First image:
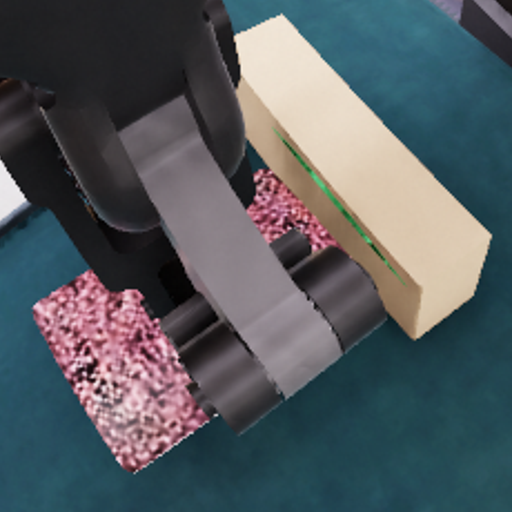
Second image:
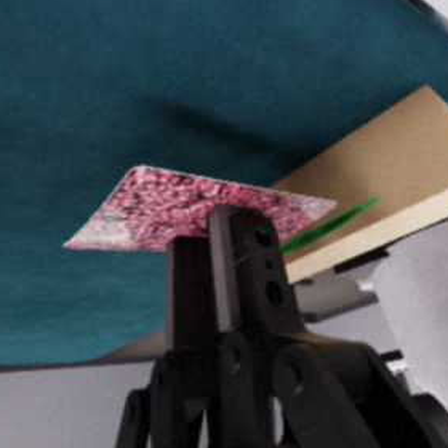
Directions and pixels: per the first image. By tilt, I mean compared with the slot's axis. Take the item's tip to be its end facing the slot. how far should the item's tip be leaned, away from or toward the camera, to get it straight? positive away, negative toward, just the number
-6°

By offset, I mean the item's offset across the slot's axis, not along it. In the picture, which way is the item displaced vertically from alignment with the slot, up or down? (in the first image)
Down
